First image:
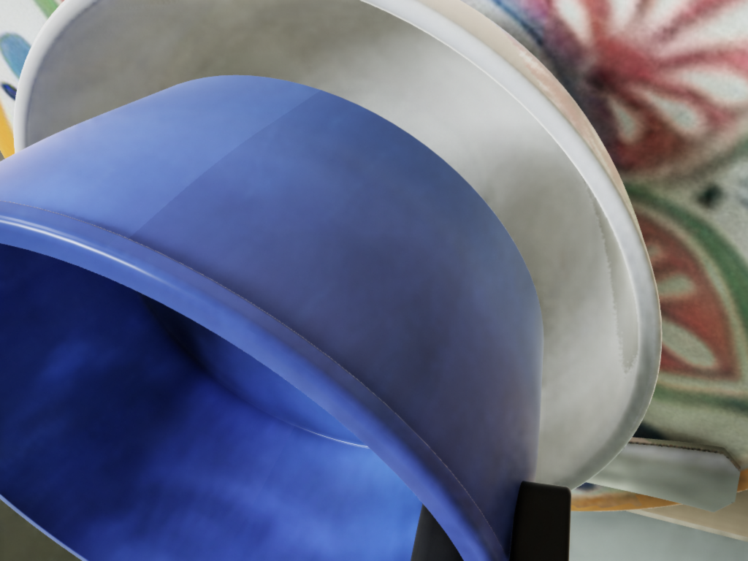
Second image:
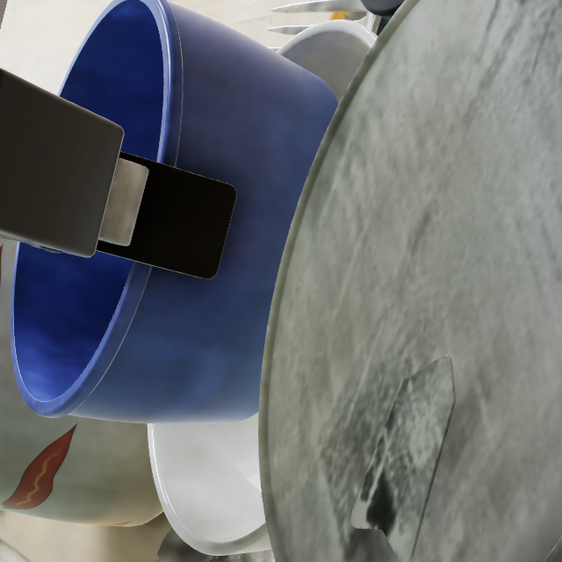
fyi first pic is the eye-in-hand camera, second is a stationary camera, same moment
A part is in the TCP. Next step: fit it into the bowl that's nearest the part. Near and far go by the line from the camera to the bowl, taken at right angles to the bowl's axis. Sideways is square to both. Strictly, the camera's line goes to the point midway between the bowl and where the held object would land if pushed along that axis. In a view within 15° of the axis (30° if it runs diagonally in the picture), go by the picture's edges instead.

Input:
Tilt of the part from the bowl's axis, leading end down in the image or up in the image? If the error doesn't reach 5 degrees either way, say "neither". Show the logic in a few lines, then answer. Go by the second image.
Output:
Leading end at (264, 247)
10 mm back along its center line: (229, 238)
If it were straight, that would be at (229, 238)
The difference has a component of 0.7 px down in the image
At about 3.88 px/mm, that's 0.7 / 3.88 = 0.2 mm
Its tail end leans asin(0.2 / 10) = 1° that way, so its leading end points up in the image
Answer: neither
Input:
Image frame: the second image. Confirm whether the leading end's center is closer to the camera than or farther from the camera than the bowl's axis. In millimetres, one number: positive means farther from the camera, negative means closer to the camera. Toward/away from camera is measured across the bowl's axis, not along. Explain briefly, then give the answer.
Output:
The second image: leading end at (264, 247), bowl at (263, 281)
The first image: leading end at (310, 292), bowl at (302, 302)
Let g be the gap along the axis, d the offset away from the second image's camera, and s the offset downward in the second image
s ≈ -8.7 mm
In the second image it looks 2.2 mm out along the axis: 0.92 g + 0.39 d = 2.2
In the first image it looks 0.0 mm across the axis (right is positive): -0.84 d + 0.55 s = 0.0
Solving: g = 4.8 mm, d = -5.7 mm
Answer: -5.7
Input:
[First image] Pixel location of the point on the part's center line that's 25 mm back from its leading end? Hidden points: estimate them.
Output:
(247, 385)
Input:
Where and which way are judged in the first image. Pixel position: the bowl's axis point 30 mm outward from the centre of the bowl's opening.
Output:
(229, 407)
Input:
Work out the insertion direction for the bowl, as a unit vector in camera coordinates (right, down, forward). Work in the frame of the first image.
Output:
[0.39, -0.63, 0.68]
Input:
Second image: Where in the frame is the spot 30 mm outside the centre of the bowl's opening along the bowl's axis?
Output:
(160, 254)
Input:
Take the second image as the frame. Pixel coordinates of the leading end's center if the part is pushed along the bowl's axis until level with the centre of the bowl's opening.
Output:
(280, 251)
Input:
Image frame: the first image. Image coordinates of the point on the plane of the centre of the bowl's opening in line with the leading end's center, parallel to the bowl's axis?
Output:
(320, 276)
